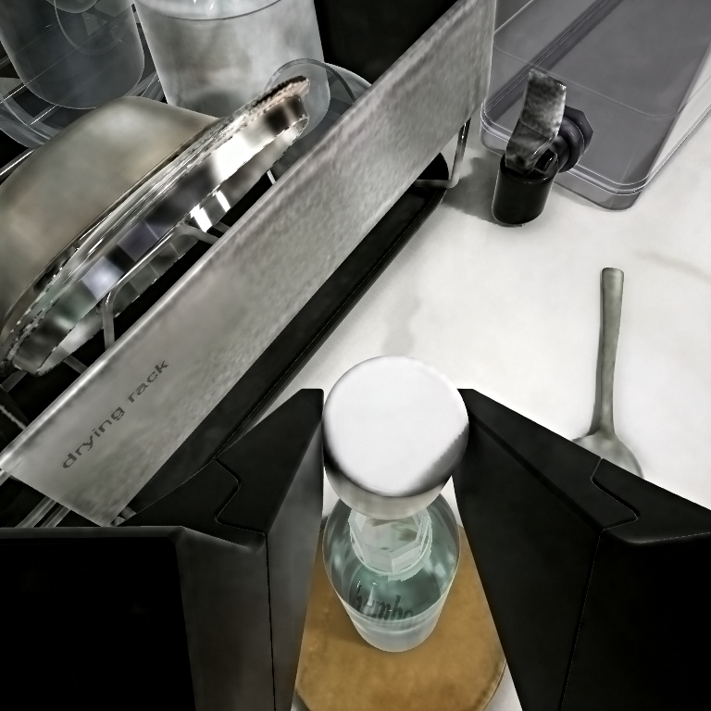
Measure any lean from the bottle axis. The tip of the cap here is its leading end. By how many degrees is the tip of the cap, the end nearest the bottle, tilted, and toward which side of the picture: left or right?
5° to the left

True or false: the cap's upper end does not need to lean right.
true

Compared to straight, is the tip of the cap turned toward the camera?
No

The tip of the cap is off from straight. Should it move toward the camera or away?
toward

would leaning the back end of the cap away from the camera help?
yes

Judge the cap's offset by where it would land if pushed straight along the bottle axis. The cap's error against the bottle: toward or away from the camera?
Away

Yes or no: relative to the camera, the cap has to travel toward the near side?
Yes

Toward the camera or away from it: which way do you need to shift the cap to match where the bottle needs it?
Toward
